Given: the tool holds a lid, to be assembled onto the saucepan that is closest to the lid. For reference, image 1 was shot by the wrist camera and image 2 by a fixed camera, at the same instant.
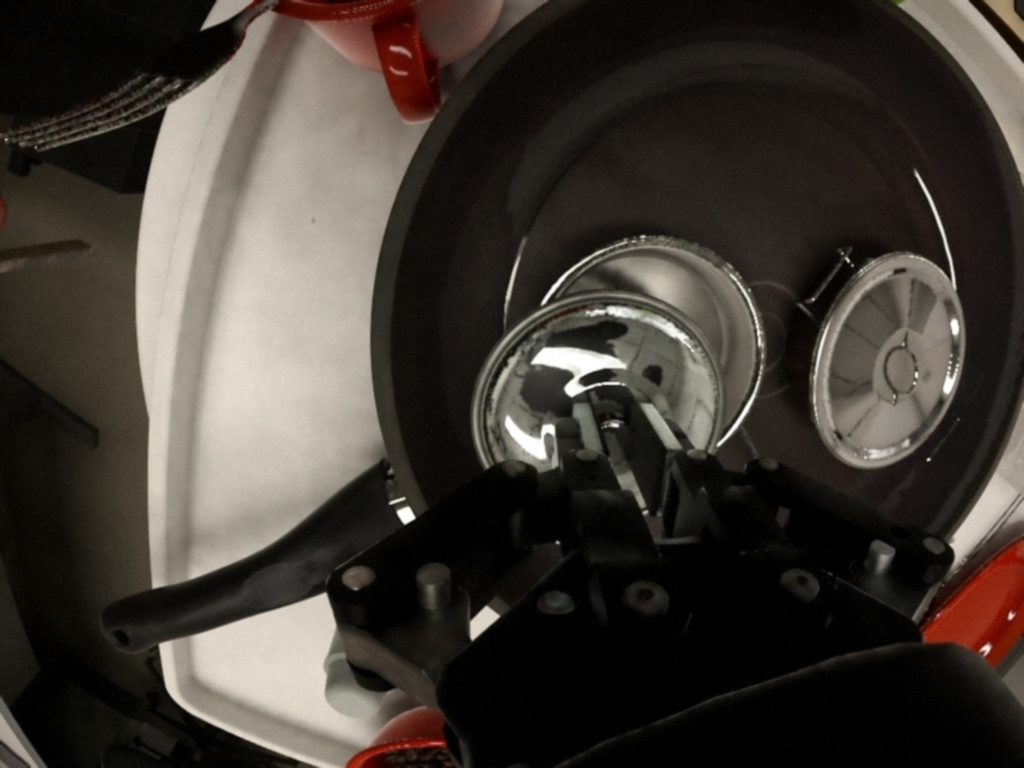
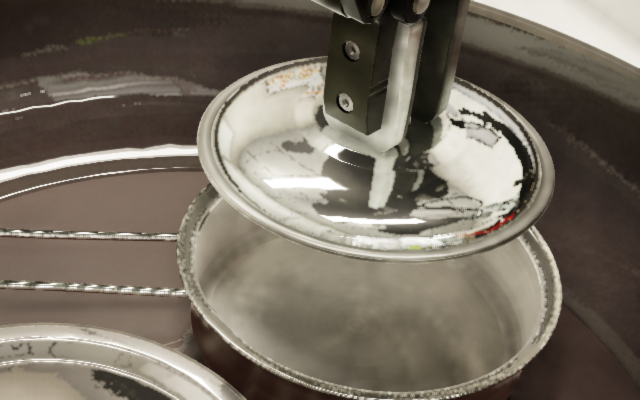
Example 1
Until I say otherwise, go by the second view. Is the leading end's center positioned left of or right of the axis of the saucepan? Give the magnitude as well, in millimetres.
4 mm left

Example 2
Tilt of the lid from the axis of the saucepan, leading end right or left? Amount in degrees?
1.8 deg right

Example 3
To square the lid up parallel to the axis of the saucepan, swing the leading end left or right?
Left

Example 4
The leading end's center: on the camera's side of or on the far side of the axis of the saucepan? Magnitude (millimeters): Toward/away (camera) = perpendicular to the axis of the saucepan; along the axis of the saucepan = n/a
26 mm to the far side

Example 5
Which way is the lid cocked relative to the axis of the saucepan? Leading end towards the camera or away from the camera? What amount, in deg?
1.1 deg towards

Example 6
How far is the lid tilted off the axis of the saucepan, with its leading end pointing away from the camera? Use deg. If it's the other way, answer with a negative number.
-1.1

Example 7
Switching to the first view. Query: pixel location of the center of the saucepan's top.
(652,365)

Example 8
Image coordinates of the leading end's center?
(602,418)

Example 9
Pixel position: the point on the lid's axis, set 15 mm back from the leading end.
(609,436)

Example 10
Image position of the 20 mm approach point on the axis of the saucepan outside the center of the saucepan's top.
(667,382)

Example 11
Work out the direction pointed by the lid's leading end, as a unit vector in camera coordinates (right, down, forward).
[0.00, -0.35, 0.94]

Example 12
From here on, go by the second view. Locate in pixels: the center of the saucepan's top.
(371,256)

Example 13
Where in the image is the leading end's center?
(376,153)

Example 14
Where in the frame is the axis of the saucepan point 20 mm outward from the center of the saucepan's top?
(383,194)

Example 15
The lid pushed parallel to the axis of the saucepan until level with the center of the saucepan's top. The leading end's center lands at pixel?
(368,193)

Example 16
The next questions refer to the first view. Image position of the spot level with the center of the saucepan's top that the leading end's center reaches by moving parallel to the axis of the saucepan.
(596,405)
